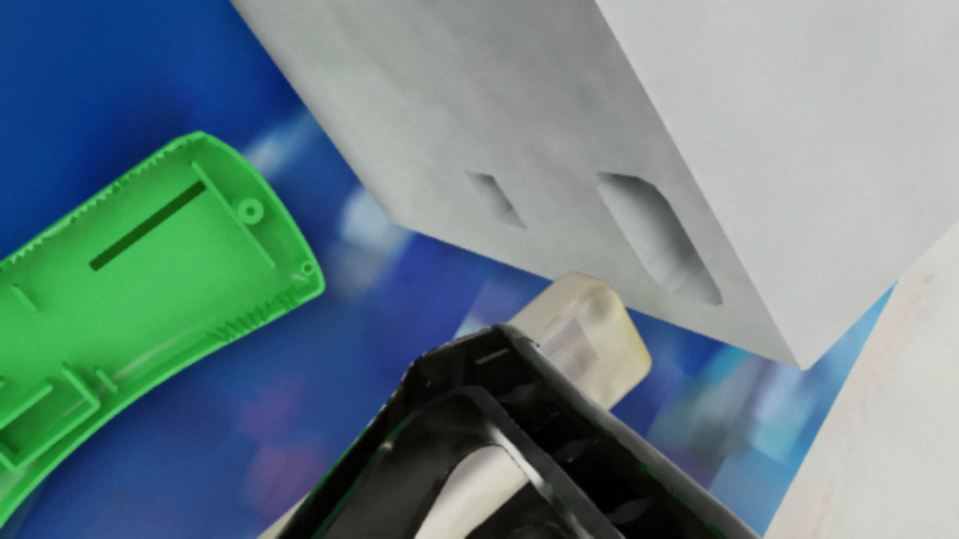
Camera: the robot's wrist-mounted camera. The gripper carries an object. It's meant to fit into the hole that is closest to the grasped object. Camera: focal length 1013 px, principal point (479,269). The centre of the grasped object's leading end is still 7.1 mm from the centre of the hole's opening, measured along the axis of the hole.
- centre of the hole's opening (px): (656,238)
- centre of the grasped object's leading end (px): (615,313)
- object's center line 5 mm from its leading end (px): (586,340)
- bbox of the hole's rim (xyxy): [584, 168, 731, 311]
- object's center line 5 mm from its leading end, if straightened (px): (586,340)
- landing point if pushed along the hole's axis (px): (656,276)
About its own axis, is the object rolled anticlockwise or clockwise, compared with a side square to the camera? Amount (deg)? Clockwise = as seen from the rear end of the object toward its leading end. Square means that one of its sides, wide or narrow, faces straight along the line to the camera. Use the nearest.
clockwise, 34°
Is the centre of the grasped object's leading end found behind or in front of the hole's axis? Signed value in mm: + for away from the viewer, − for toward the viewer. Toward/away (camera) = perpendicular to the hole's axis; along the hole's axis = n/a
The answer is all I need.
8.4
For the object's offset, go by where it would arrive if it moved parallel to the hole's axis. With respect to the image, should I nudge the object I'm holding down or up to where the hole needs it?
up
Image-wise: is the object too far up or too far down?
Too far down
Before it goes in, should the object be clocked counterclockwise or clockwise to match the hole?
counterclockwise
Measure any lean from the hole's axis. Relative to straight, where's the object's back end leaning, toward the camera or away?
It's leaning toward the camera.
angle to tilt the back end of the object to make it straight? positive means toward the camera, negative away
-3°
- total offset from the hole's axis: 9.0 mm
